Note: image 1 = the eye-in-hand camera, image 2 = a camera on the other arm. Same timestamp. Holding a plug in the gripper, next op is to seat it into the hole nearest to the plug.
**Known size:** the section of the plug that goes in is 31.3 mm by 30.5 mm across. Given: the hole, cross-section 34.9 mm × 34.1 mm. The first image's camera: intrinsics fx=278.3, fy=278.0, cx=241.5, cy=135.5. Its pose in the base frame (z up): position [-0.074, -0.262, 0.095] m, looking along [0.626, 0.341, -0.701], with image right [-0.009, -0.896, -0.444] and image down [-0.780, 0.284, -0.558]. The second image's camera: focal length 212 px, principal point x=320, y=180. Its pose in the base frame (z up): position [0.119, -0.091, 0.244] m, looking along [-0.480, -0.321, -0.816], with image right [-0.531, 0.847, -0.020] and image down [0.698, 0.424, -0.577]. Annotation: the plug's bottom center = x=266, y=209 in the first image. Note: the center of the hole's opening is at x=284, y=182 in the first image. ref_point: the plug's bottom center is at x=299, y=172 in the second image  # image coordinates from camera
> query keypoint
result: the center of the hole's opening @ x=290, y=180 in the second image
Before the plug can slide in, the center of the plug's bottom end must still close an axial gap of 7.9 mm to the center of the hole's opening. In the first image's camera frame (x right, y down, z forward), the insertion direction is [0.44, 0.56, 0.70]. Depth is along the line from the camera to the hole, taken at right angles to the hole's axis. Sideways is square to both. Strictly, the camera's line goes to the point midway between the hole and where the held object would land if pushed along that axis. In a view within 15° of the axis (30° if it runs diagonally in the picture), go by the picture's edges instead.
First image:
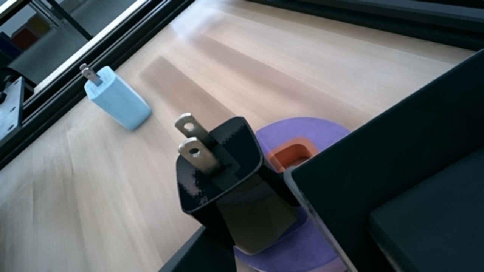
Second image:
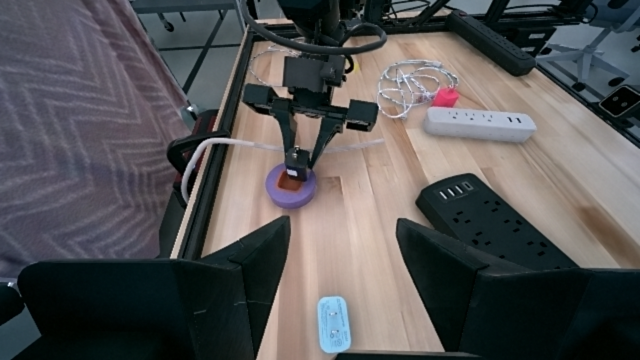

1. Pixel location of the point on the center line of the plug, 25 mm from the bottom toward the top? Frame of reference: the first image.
x=234, y=179

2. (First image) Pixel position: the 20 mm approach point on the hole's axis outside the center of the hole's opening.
x=268, y=160

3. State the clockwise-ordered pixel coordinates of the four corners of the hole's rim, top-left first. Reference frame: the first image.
x=241, y=173, x=301, y=138, x=338, y=193, x=264, y=233

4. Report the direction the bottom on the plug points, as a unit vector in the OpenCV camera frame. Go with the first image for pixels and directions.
[0.50, 0.59, 0.63]

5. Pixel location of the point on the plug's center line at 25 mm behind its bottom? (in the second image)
x=298, y=163

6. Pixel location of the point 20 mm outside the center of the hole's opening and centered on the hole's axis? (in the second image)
x=288, y=172

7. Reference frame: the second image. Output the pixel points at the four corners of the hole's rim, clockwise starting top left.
x=283, y=169, x=304, y=173, x=298, y=192, x=275, y=187

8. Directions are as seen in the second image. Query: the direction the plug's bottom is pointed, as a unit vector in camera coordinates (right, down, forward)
[0.00, 0.49, 0.87]

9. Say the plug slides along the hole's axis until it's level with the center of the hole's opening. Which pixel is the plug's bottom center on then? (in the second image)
x=300, y=175

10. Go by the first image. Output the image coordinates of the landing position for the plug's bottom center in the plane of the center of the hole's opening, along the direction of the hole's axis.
x=273, y=216

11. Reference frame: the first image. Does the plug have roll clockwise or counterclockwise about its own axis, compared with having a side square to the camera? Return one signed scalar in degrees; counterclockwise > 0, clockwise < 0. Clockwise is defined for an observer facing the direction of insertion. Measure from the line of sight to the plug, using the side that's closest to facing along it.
-20

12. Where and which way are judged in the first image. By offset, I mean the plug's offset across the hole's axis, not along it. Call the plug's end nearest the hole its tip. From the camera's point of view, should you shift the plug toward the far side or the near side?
The far side

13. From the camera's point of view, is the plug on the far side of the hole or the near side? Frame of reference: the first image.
The near side

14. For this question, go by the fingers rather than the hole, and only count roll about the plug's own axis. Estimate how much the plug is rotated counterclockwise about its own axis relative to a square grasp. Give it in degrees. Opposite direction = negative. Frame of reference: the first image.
0

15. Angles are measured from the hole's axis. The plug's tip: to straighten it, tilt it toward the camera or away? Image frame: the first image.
Away, by 6°.

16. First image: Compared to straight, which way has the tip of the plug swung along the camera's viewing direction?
Toward the camera

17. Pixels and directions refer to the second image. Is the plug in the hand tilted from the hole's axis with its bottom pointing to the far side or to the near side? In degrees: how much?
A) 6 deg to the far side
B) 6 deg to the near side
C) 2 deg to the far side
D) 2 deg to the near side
A

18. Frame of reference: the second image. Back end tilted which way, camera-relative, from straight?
Toward the camera.
